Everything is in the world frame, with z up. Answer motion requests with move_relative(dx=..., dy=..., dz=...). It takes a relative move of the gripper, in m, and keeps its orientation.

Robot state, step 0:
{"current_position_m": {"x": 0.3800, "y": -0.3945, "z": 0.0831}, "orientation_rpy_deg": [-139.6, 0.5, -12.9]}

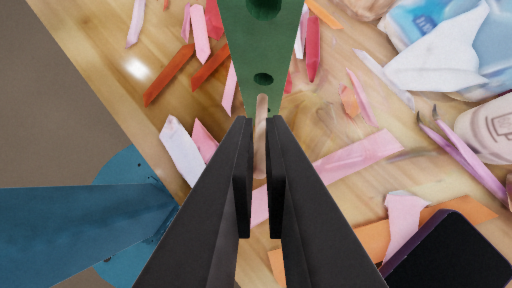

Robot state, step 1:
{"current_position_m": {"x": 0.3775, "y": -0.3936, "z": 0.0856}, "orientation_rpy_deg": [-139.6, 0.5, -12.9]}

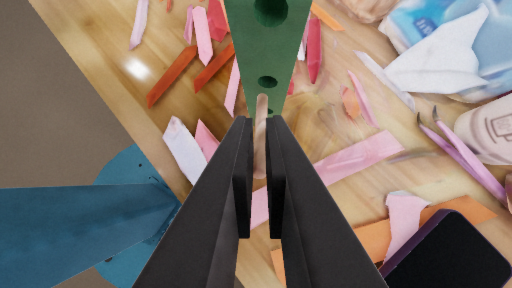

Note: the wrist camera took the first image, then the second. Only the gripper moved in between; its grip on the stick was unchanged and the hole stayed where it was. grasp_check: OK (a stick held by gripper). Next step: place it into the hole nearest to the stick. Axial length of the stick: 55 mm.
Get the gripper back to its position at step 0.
move_relative(dx=0.0025, dy=-0.0009, dz=-0.0025)
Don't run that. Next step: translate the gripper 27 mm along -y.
move_relative(dx=0.0000, dy=-0.0270, dz=0.0000)
